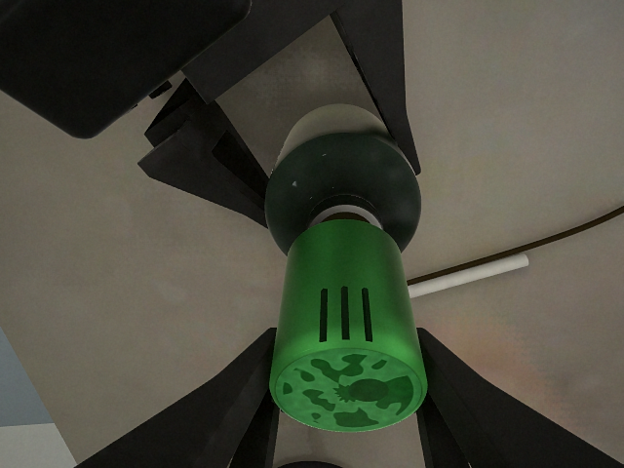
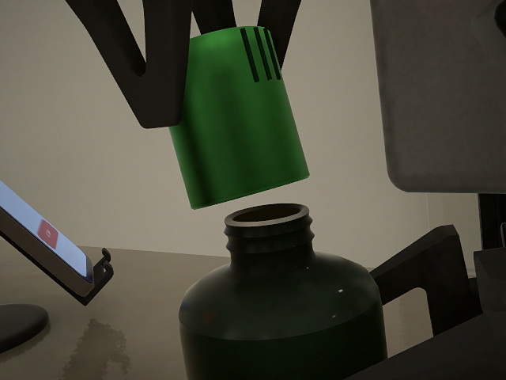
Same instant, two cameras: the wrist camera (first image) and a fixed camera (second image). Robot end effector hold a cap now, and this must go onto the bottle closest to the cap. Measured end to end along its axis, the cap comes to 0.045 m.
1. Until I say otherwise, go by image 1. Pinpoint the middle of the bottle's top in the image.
(344, 242)
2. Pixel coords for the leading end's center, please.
(343, 265)
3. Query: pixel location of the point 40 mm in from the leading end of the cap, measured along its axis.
(347, 374)
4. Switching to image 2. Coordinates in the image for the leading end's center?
(251, 193)
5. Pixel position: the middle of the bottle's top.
(266, 212)
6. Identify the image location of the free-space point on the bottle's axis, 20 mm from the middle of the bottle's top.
(257, 144)
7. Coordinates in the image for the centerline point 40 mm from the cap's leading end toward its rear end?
(214, 63)
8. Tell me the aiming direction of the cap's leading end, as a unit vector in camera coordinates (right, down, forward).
[0.27, 0.96, 0.02]
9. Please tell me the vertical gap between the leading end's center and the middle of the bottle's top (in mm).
5.4 mm
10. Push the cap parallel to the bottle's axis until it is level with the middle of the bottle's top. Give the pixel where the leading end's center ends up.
(253, 211)
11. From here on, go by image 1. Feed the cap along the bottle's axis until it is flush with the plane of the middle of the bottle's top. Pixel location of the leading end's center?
(343, 257)
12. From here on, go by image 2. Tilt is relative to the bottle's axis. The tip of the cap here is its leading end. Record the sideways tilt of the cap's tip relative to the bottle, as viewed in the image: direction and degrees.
Right, 7.9°
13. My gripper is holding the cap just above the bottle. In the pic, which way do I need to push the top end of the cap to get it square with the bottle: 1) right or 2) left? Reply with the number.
1
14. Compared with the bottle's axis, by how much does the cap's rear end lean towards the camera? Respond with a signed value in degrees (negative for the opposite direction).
-8.4
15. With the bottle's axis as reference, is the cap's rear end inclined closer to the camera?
No
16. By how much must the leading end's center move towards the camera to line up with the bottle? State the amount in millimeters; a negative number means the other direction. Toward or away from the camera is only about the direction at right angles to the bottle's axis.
4.2
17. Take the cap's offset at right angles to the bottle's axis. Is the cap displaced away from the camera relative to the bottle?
Yes
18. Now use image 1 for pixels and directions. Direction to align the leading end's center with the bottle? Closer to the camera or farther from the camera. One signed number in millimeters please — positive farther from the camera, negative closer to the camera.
-5.5
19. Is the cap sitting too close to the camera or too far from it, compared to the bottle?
Too far
